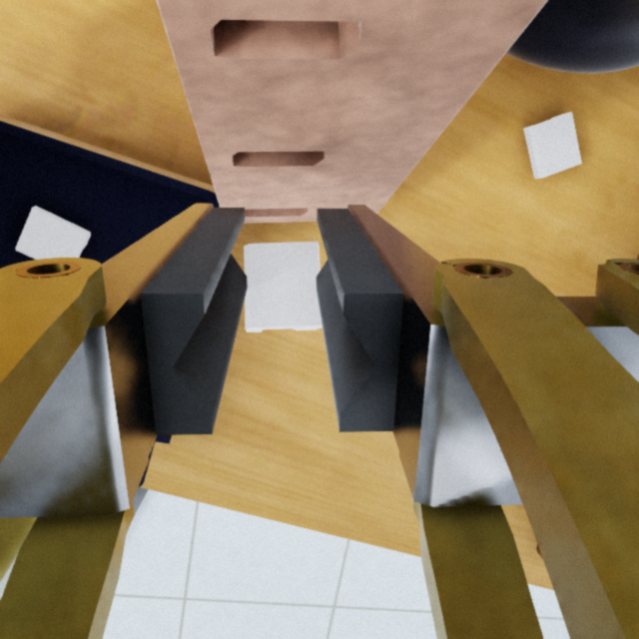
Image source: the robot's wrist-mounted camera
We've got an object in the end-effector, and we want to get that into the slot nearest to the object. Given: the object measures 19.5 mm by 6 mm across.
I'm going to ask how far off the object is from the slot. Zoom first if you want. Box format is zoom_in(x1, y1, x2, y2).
zoom_in(160, 100, 450, 390)
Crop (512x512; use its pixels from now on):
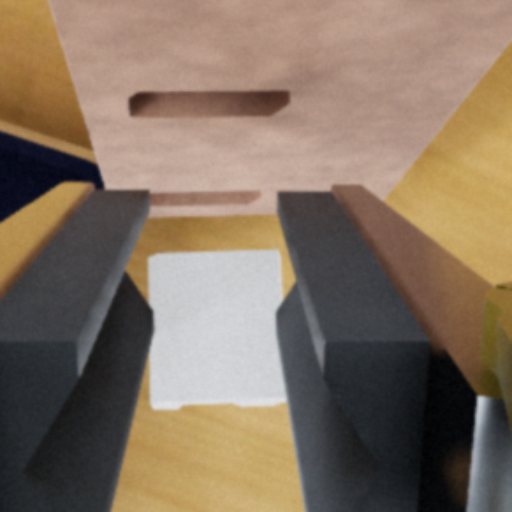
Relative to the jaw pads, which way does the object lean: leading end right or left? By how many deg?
left, 1°
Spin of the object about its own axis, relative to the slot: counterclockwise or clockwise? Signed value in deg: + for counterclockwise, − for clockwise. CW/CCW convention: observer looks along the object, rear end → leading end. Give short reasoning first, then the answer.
Across its leading end, its midline runs from (149, 260) to (280, 256)
Matched to the slot, that would run from (149, 259) to (280, 258)
So it's rolled about 4° counterclockwise
=> 4
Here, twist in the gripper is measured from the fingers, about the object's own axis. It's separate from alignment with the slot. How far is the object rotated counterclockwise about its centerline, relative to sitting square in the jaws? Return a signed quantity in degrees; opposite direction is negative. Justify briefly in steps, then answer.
Across its leading end, its midline runs from (149, 260) to (280, 256)
Square in the fingers, that would run from (149, 260) to (280, 257)
So it's rolled about 2° counterclockwise
=> 2
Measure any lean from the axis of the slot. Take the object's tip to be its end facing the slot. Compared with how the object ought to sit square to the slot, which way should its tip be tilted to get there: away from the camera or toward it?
Toward it
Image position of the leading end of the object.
(215, 258)
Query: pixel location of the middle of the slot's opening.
(209, 104)
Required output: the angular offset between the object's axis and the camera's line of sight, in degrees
70°
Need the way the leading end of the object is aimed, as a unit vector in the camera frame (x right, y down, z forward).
[-0.04, -0.98, 0.21]
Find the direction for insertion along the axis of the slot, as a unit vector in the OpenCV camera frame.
[-0.05, -1.00, 0.06]
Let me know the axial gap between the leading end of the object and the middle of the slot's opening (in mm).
23.3 mm
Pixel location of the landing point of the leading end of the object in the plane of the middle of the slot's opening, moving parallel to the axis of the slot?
(208, 105)
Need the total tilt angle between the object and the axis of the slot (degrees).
9°
